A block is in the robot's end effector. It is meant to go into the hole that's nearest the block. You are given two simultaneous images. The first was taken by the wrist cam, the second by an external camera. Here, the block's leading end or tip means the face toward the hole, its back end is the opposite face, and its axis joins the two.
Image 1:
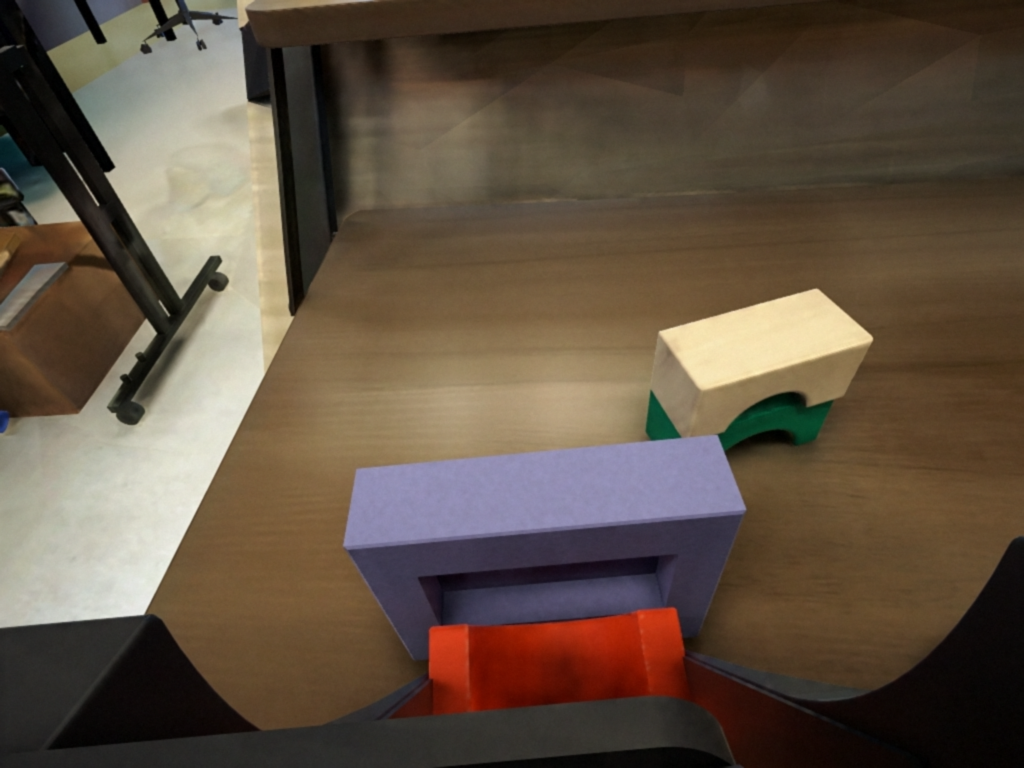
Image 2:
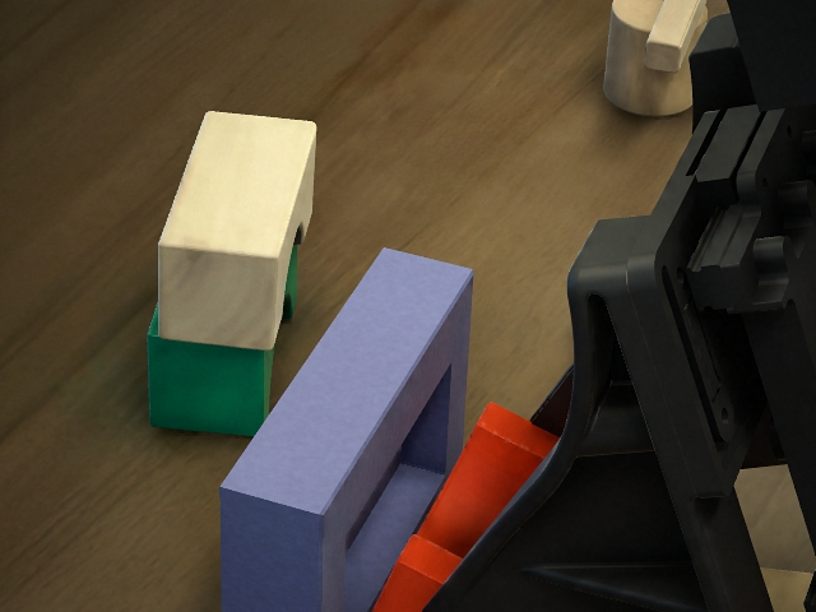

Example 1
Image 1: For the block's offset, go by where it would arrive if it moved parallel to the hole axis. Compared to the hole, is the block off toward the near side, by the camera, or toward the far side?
Toward the far side, 2 mm.

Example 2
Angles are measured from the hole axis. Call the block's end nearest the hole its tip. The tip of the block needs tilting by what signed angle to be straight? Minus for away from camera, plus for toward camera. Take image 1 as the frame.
-17.1°
